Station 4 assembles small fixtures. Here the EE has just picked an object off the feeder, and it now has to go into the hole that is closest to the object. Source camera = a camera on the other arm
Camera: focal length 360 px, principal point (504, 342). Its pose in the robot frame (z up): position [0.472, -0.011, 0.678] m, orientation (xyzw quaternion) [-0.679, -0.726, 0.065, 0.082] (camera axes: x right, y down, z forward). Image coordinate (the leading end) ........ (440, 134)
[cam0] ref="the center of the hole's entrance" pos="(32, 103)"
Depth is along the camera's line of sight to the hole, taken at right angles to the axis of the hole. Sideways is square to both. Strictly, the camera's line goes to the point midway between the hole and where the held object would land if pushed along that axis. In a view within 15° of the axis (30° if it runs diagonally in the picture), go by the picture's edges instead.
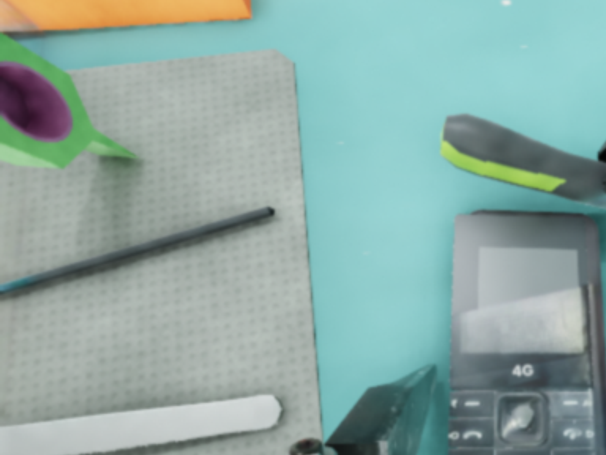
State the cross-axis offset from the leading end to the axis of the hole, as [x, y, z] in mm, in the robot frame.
[0.6, 0.0, 0.4]
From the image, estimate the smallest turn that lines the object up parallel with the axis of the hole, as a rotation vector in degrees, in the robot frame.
[15, 0, 3]
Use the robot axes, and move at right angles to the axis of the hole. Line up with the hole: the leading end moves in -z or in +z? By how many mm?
0.4 mm +z
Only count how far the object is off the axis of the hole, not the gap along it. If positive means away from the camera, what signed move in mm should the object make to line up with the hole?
-0.7 mm
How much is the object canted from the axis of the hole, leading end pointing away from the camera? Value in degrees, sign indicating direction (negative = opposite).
-9
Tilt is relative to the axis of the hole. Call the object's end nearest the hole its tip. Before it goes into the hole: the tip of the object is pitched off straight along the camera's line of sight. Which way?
Toward the lens
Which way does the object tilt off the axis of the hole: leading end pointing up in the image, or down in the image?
up
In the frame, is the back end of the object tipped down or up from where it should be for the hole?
down
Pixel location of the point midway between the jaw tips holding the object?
(597, 180)
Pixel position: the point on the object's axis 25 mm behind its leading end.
(510, 156)
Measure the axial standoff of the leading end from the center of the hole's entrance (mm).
134.6
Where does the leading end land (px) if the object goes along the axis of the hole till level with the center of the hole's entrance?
(34, 103)
